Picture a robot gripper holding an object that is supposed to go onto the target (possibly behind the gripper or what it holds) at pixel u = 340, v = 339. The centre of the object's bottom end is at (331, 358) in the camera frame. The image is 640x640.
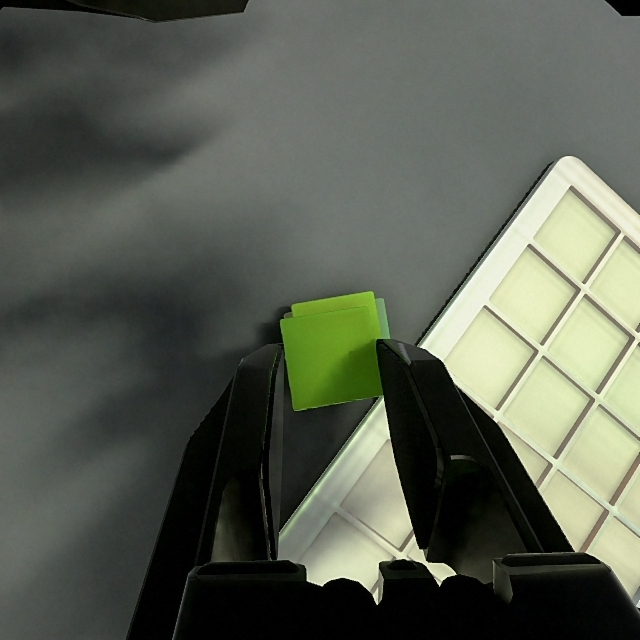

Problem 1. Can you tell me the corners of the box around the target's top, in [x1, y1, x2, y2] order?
[290, 290, 388, 390]

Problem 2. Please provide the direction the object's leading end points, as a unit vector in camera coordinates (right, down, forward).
[-0.04, 0.32, 0.95]

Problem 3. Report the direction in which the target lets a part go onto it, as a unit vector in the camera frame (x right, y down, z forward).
[-0.15, 0.04, 0.99]

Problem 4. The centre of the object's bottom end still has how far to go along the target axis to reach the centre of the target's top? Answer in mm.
Can't tell exactly from nearly end-on: about 0 to 11 mm. A look from the side would settle it.

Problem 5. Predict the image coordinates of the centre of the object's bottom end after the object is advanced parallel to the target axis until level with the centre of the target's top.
(327, 356)

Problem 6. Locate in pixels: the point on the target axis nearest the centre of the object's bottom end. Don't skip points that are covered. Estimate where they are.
(345, 339)

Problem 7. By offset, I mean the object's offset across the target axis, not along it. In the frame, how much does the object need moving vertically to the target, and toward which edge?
5.5 mm, toward the top edge

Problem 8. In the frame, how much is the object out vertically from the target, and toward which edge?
5.5 mm, toward the bottom edge

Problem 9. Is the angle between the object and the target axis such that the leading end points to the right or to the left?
right

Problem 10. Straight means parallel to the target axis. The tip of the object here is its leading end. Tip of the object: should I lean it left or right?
Left.

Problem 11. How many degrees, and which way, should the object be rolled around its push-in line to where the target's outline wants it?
2.0° counterclockwise.

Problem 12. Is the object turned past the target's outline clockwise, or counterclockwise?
clockwise

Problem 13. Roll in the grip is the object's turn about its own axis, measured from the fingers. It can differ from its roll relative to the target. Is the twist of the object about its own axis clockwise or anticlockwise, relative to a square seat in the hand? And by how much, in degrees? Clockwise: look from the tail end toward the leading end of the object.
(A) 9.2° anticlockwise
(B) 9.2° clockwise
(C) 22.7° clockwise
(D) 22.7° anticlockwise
A

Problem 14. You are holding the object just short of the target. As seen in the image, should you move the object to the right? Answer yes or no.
Yes

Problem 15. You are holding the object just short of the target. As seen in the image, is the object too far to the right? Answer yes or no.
No

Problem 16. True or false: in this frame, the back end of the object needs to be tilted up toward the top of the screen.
False
